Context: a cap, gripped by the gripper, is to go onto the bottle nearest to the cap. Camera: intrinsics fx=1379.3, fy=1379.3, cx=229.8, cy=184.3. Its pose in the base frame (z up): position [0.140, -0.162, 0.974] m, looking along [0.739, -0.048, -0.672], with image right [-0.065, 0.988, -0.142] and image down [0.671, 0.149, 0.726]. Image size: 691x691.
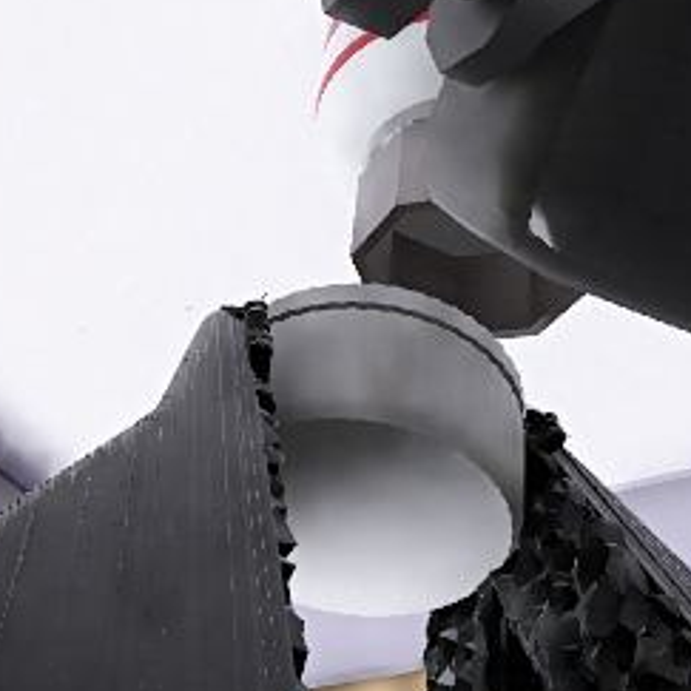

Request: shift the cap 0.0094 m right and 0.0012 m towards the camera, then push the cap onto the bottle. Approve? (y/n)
No. Tilt the cap's tail end 8° away from the camera, pivoting on its leading end. Then make that move, and guide it straight on.

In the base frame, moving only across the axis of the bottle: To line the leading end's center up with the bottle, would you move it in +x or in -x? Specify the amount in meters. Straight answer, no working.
0.0024 m -x

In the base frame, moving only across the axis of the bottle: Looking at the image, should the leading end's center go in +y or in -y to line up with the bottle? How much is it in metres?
0.0091 m +y

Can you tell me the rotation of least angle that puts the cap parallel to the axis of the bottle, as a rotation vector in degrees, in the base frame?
[-1, 8, 0]

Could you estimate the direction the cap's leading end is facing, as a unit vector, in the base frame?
[0.14, 0.02, -0.99]

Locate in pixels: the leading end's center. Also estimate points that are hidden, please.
(366, 394)

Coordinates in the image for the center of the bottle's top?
(469, 272)

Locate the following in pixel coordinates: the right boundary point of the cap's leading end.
(525, 407)

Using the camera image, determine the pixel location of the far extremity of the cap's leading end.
(363, 494)

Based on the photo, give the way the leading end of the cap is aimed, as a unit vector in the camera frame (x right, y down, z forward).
[0.15, -0.62, 0.77]

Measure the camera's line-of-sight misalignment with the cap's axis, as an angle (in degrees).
47

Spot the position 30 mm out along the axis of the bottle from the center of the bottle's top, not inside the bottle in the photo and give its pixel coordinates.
(461, 537)

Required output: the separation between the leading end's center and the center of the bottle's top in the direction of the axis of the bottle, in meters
0.0151

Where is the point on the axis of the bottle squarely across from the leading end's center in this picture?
(465, 395)

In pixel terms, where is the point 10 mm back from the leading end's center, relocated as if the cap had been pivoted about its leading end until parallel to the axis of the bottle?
(358, 485)

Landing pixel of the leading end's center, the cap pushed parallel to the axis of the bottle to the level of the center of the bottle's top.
(377, 273)
